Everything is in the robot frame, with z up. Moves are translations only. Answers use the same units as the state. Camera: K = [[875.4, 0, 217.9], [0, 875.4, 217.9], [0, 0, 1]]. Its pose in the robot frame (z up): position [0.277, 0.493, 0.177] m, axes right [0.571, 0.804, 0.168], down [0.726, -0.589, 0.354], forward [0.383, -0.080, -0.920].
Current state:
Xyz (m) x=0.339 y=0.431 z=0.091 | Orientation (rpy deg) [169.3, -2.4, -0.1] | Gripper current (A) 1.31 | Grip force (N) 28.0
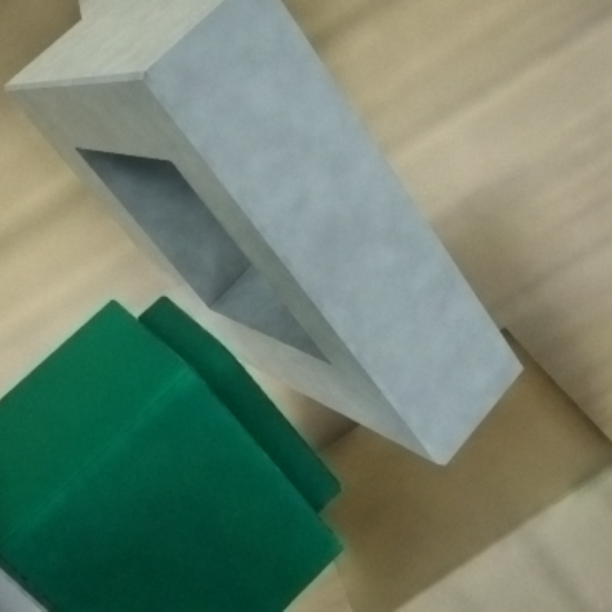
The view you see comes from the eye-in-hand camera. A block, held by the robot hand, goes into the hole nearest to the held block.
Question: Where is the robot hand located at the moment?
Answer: x=0.339 y=0.431 z=0.091
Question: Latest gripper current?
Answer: 1.31 A
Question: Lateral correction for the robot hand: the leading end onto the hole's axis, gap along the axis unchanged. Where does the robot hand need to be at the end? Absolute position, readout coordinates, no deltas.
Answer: x=0.325 y=0.426 z=0.079
